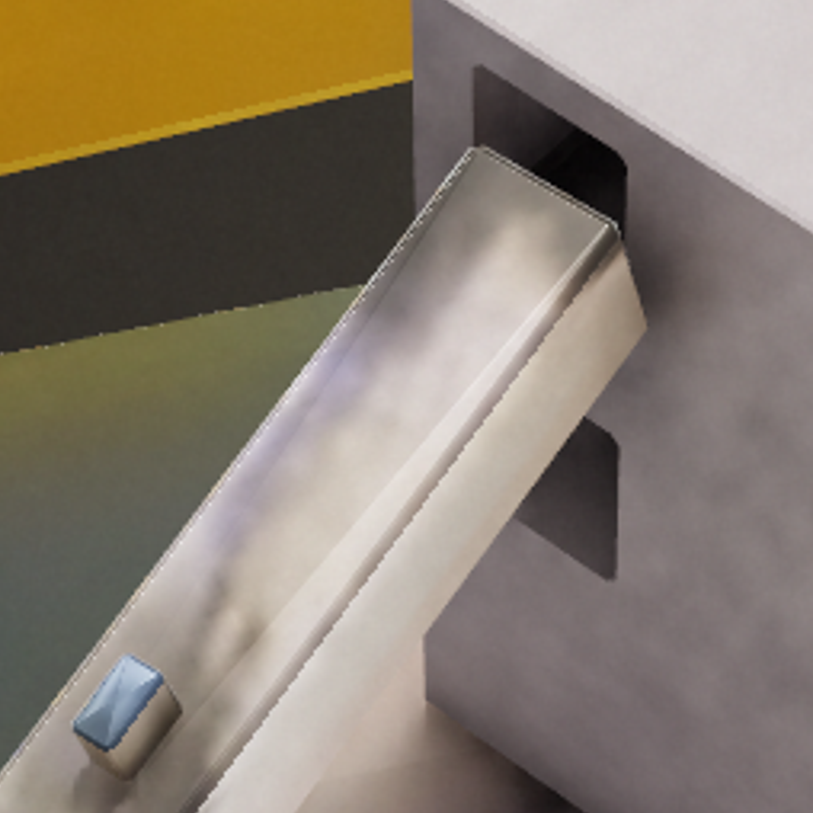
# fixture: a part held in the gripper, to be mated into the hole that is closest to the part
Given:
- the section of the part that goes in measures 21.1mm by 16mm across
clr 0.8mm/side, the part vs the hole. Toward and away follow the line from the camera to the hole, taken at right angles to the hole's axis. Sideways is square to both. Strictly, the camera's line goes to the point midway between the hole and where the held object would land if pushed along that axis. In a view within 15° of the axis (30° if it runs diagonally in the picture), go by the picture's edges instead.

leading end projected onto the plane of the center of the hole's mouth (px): (591, 207)

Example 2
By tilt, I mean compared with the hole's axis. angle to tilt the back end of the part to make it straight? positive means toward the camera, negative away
+13.7°

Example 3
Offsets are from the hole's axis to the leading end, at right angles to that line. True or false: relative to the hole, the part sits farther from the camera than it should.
False

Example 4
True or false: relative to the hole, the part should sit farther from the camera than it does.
True
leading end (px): (565, 230)
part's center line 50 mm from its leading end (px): (227, 688)
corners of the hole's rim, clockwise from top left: (472, 58), (627, 158), (622, 324), (473, 226)
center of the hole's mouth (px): (548, 193)

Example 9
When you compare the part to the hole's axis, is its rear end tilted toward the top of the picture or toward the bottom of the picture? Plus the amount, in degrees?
down, 11.2°

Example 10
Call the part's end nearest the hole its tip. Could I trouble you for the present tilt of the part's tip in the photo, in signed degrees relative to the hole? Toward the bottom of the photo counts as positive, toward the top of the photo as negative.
-11.2°
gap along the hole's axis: 3.5 mm

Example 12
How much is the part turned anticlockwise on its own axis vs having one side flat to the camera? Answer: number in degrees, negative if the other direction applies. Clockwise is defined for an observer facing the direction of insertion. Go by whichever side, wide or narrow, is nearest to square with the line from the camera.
21.3
